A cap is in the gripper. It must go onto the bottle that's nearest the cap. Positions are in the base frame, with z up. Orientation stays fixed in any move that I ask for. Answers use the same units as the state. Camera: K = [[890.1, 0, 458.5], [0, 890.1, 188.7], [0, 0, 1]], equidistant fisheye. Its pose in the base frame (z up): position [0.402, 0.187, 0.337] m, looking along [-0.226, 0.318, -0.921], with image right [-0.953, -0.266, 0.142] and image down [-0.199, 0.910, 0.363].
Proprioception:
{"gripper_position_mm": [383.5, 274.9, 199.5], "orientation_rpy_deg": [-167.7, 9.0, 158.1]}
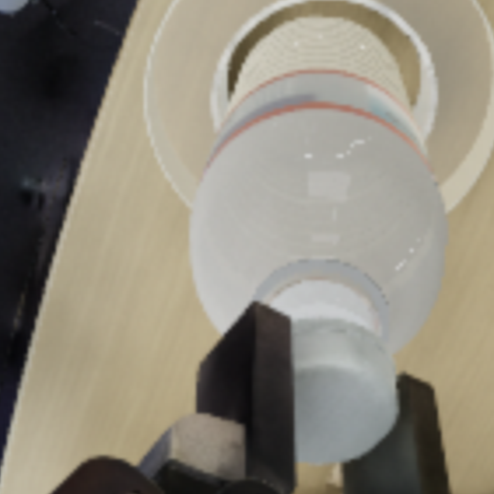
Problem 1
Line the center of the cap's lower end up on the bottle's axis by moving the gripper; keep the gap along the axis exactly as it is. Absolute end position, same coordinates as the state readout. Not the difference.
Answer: [383.5, 275.0, 199.5]
